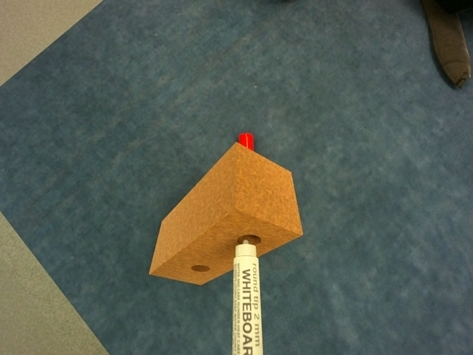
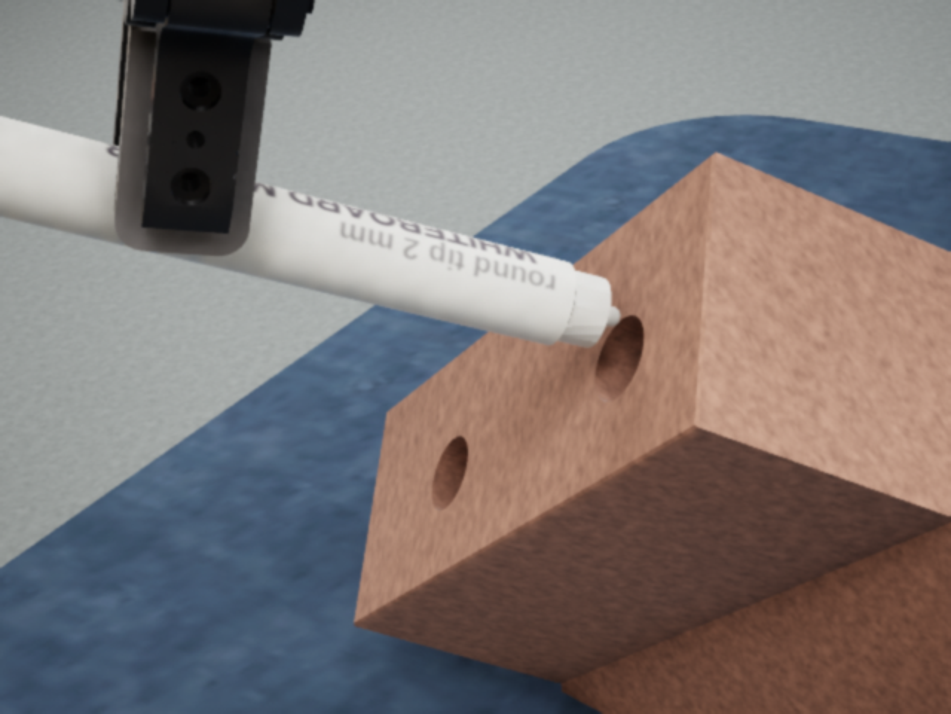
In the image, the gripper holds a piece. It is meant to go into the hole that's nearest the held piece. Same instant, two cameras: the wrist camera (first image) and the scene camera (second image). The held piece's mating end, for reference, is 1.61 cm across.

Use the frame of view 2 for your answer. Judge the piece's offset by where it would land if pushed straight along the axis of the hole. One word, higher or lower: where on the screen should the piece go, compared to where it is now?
lower
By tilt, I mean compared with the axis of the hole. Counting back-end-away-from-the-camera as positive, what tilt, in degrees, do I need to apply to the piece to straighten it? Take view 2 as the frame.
-2 degrees
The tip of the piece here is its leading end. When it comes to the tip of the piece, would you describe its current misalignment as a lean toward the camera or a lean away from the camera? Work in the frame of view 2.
Toward
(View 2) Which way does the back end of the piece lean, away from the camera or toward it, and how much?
Away from the camera, 2 degrees.
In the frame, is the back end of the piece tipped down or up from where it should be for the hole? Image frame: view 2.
down
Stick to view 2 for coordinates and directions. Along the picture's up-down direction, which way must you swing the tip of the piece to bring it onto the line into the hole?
Downward
